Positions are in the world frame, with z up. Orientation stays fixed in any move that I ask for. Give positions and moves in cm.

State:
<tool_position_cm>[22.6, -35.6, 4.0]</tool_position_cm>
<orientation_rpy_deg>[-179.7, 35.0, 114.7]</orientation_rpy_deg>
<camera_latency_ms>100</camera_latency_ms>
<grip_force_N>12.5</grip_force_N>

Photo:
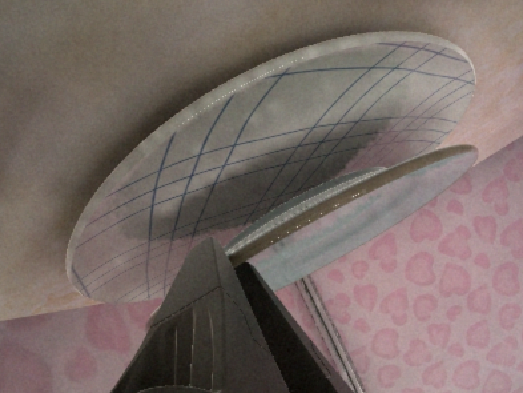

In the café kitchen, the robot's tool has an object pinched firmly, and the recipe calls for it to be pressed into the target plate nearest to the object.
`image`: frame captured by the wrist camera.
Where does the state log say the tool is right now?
[22.6, -35.6, 4.0]

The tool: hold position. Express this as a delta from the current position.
[0.0, 0.0, 0.0]
